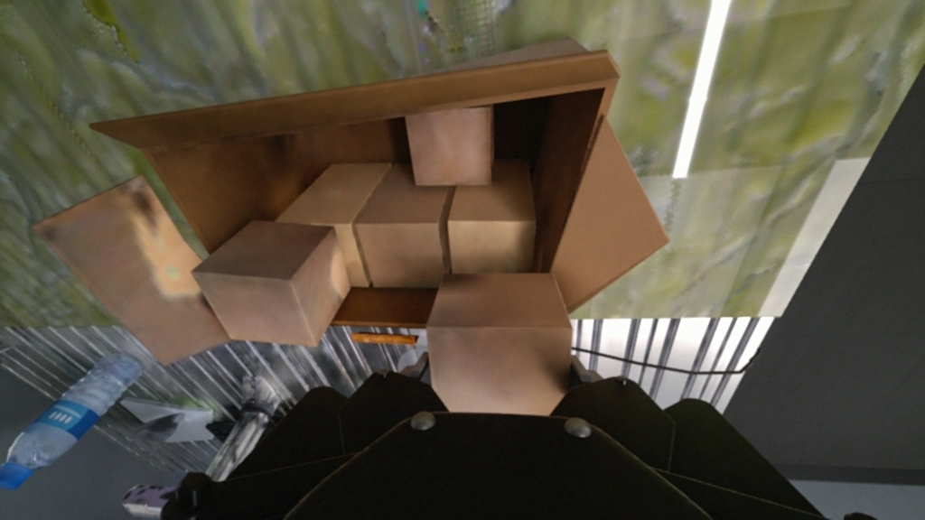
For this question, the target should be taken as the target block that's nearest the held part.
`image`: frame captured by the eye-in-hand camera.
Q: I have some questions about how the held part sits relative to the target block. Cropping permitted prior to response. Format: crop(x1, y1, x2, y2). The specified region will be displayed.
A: crop(310, 180, 640, 510)
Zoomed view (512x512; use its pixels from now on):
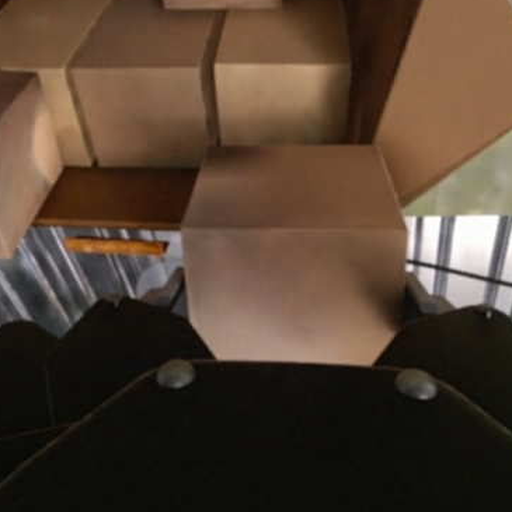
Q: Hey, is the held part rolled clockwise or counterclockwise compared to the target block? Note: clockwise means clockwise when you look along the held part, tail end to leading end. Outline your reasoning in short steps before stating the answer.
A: Across its leading end, its midline runs from (212, 213) to (374, 214)
Matched to the target block, that would run from (212, 211) to (374, 216)
So it's rolled about 2° counterclockwise
Final answer: Counterclockwise
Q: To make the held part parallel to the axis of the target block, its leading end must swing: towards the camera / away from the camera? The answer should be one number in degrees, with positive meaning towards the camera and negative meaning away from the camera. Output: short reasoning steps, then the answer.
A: If it were straight, the held part would be seen about 47° from end-on
It's seen about 31° from end-on
Its tail end leans 47 - 31 = 16° towards the camera, so its leading end points away from the camera
Final answer: +16
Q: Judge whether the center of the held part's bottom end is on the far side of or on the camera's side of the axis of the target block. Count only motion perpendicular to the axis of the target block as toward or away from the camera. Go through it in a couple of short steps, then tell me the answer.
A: Leading end at (292, 214), target block at (281, 119)
Gap along the axis ≈ 47.0 mm
Pushed straight on, it lands at (294, 136)
Its miss has a component of 16.3 px away from the camera
Scale that way ≈ 1.79 px/mm
Offset = 16.3 / 1.79 = 9.1 mm
Final answer: Far side
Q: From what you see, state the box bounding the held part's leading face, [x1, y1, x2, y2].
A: [207, 144, 378, 278]
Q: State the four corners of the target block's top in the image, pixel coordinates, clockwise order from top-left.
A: (214, 63), (350, 65), (340, 169), (222, 165)
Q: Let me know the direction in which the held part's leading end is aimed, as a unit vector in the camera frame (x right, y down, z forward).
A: [0.09, -0.38, 0.92]
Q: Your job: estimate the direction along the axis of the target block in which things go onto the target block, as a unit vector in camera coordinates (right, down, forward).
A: [0.10, -0.61, 0.79]
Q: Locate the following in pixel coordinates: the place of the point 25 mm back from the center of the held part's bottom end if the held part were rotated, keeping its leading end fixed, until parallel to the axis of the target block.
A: (290, 268)
